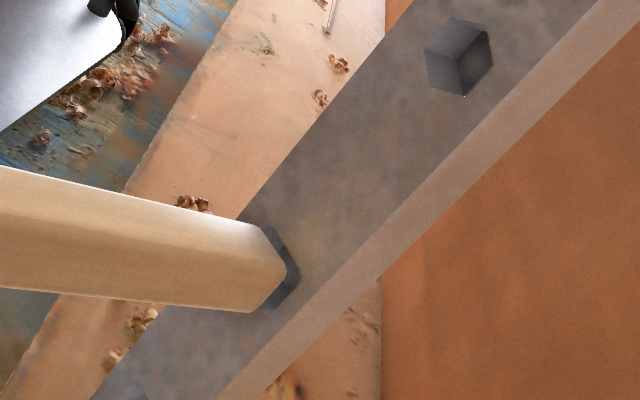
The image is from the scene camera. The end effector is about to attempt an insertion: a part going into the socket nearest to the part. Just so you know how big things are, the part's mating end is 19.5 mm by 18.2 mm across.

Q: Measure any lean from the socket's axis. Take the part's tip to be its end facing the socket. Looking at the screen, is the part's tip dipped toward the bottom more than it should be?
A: Yes
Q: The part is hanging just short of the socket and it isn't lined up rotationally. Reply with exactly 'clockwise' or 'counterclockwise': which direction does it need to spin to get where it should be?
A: clockwise
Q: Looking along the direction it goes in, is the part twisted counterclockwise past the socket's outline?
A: Yes.
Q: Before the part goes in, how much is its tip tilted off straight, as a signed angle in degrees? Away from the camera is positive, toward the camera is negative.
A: +5°
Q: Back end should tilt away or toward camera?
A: away
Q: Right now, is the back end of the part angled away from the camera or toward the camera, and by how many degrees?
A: Toward the camera, 5 degrees
